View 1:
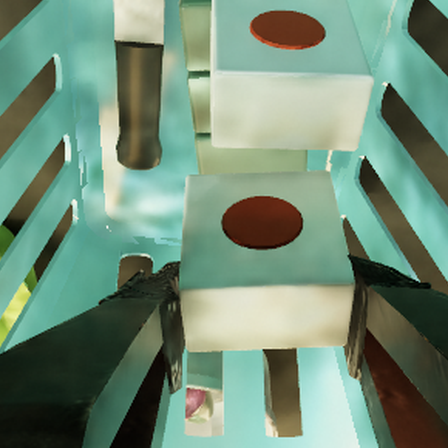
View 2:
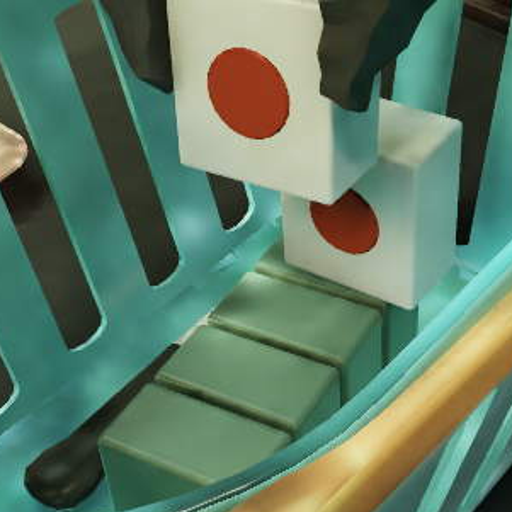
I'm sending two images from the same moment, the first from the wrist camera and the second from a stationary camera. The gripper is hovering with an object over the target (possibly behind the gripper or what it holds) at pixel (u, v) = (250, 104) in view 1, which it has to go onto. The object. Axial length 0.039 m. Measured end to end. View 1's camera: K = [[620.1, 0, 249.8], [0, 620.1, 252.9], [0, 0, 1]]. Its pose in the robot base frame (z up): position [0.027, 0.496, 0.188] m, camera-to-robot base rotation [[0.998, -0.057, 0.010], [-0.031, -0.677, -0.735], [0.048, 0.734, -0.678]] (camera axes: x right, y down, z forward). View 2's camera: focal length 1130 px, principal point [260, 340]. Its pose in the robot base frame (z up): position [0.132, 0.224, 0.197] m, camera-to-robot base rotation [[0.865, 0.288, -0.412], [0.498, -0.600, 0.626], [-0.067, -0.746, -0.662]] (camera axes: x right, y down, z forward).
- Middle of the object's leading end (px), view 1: [258, 203]
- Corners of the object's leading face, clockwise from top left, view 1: [185, 172], [330, 167], [324, 231], [191, 235]
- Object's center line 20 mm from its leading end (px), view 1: [262, 257]
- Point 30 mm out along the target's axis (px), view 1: [256, 169]
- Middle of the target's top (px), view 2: [293, 312]
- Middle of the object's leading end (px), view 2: [278, 164]
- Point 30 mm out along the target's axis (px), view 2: [286, 203]
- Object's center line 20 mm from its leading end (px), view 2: [276, 71]
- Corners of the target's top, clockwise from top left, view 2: [247, 267], [384, 309], [344, 362], [203, 316]
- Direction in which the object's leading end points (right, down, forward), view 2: [0.03, 0.79, 0.61]
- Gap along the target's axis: 40.8 mm
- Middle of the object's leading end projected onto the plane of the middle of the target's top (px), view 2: [288, 318]
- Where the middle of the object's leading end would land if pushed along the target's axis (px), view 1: [250, 110]
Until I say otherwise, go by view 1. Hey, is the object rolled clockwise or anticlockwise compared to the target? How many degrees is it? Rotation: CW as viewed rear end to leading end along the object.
Clockwise, 1 deg
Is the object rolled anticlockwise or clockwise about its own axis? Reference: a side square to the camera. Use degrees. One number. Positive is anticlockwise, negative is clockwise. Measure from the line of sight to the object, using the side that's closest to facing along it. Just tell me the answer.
-3
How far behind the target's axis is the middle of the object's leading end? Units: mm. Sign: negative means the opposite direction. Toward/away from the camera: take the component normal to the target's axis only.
2.1
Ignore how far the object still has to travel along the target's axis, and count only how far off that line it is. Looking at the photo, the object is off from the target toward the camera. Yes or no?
No
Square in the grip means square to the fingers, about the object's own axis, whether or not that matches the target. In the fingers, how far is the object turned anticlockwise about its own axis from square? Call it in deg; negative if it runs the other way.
0
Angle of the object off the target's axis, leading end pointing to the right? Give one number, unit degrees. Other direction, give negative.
0
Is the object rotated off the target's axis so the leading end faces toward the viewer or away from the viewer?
Away
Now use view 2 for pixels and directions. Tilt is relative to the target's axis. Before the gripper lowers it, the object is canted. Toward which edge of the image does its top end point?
Right
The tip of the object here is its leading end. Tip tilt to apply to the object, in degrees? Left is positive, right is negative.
-2°
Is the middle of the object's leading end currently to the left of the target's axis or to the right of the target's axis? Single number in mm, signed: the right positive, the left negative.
-1.2
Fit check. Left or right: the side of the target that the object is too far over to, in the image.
Left
